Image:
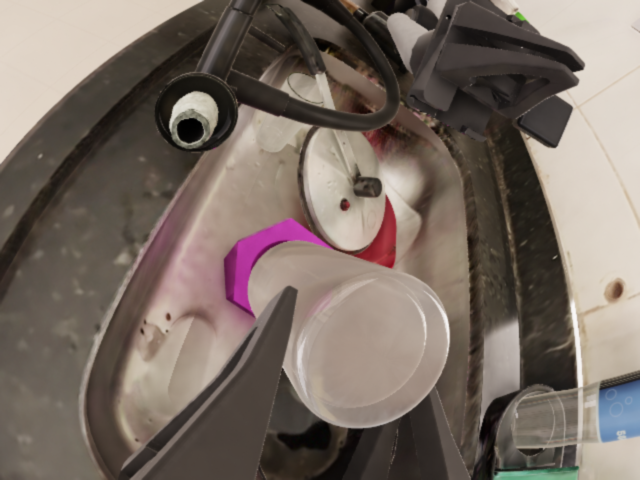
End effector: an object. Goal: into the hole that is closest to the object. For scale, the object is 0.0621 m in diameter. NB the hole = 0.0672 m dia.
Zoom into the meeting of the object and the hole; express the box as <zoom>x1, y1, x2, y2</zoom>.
<zoom>130, 170, 380, 420</zoom>
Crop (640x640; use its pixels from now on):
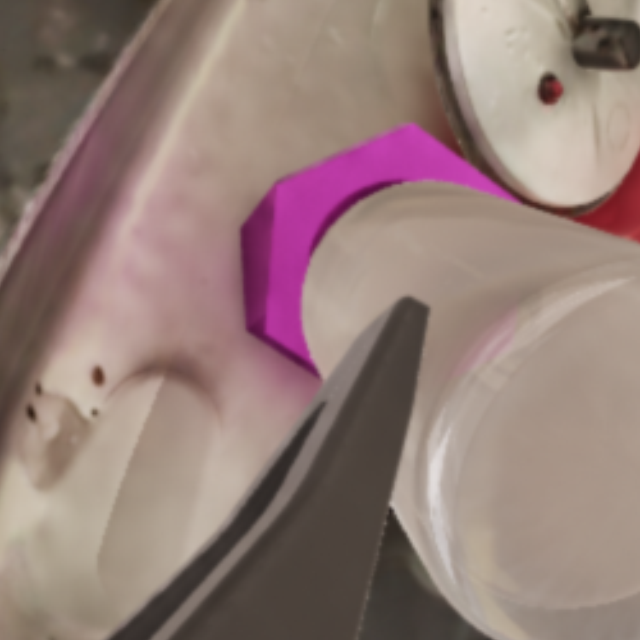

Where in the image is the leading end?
[427, 306]

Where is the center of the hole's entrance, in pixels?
[398, 271]

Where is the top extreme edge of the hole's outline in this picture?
[397, 180]

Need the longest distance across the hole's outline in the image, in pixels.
181 px

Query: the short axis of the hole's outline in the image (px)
176 px

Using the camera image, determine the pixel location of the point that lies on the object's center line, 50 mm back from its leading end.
[477, 360]

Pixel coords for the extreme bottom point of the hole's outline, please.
[400, 358]

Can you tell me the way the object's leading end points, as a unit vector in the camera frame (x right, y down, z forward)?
[-0.25, -0.05, 0.97]

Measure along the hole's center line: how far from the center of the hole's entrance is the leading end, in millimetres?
Hard to tell from nearly end-on: roughly 73 to 104 mm. A side view would settle it.

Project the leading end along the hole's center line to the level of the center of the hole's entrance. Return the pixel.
[379, 248]

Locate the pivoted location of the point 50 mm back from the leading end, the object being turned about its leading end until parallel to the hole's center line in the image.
[475, 362]

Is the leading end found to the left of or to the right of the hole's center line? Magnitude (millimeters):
left, 7.1 mm

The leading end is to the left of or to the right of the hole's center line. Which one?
left

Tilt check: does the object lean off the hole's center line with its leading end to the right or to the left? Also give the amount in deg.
left, 0.5 deg

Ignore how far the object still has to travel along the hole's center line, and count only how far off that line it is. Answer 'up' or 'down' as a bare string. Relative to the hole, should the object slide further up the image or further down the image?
down
